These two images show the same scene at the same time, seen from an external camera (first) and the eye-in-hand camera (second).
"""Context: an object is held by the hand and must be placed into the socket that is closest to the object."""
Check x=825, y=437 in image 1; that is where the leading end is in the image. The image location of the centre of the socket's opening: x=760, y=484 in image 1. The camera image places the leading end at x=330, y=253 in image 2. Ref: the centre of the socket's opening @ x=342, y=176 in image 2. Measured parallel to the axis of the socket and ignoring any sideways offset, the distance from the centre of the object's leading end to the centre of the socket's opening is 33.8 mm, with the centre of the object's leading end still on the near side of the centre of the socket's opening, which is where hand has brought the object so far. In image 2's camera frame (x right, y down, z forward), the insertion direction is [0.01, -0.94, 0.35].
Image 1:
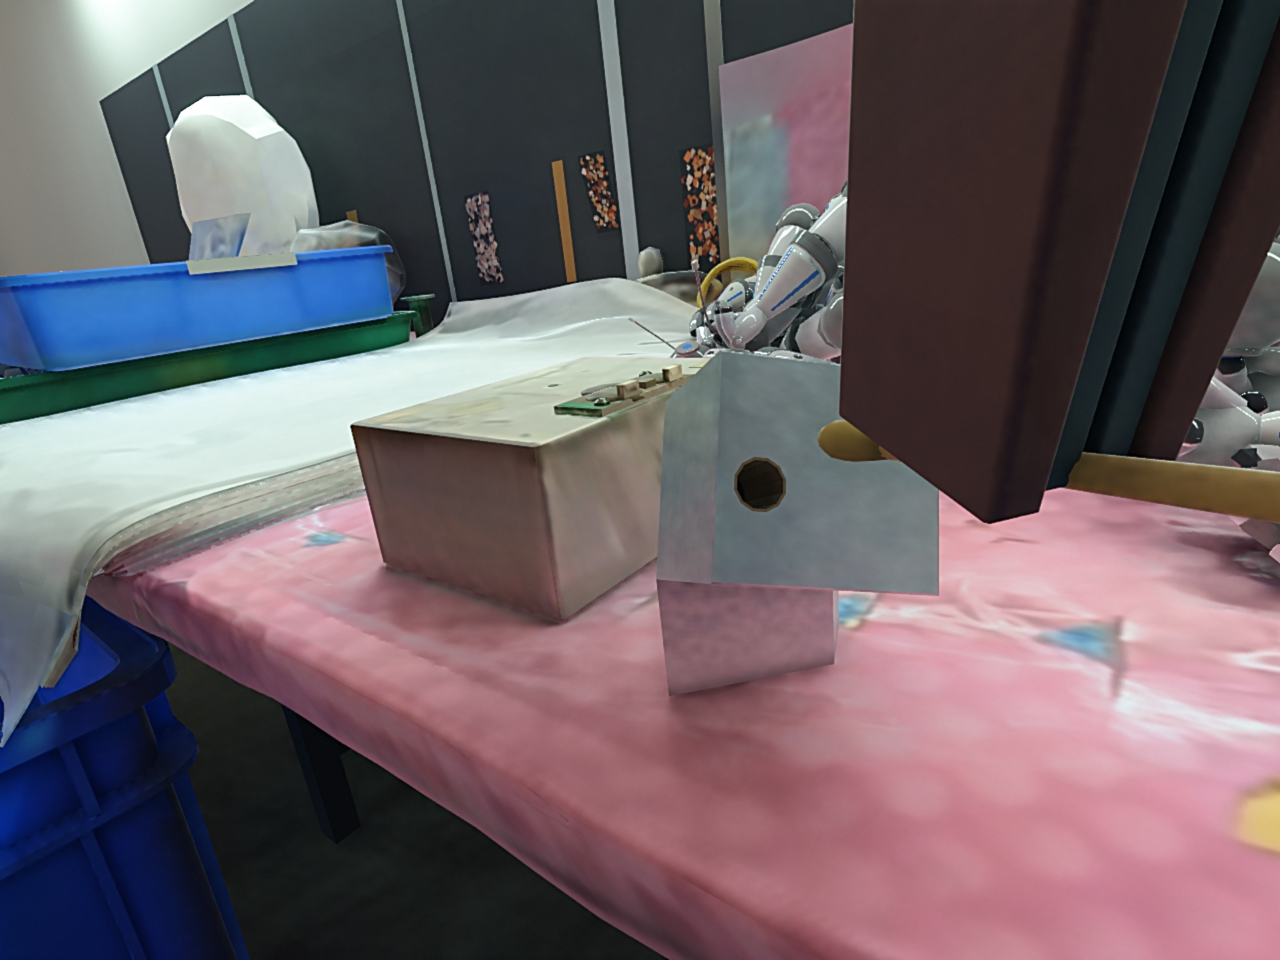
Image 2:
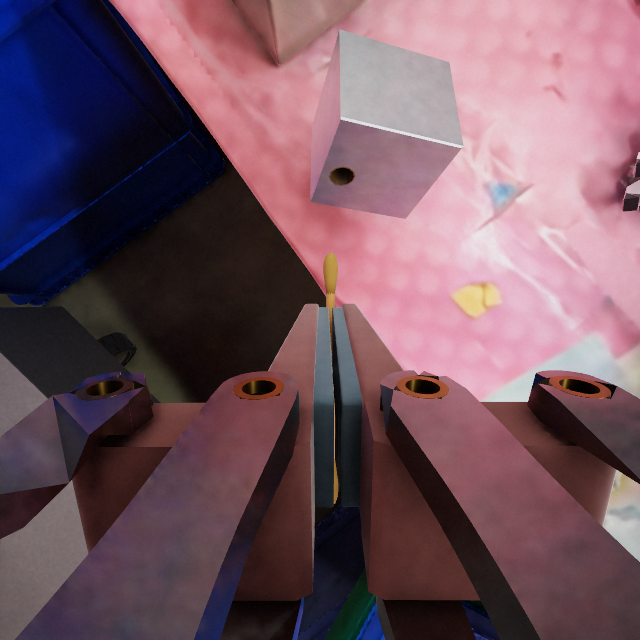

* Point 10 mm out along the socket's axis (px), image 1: x=783, y=477
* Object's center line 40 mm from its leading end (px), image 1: x=1123, y=476
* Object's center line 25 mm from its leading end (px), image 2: x=330, y=330
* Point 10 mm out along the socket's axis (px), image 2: x=342, y=198
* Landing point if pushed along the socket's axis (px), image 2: x=330, y=170
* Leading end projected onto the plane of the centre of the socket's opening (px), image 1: x=733, y=473

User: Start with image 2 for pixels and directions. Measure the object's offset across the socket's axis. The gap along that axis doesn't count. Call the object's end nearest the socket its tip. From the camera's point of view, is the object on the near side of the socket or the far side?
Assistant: The near side.

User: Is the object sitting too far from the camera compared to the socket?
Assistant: No

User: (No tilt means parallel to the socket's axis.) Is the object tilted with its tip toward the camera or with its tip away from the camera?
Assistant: It's tilted 14.2° with its tip toward the camera.
